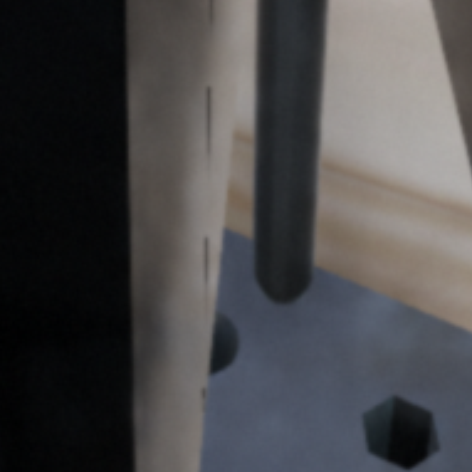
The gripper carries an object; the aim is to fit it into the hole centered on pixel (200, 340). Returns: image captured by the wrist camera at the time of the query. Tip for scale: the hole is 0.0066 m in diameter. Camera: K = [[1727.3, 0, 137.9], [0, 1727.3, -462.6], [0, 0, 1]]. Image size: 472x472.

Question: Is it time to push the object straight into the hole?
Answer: No. Move the object 7 mm left. Then push it straight in.
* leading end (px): x=283, y=291
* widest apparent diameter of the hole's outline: 79 px
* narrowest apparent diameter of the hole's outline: 67 px
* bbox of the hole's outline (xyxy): [161, 307, 239, 375]
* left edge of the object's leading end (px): x=256, y=289
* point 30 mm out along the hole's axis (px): x=206, y=71
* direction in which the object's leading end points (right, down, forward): [0.02, 0.89, 0.45]
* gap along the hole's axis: 7 mm
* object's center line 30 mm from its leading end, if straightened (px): x=298, y=9
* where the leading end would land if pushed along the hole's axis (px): x=279, y=349
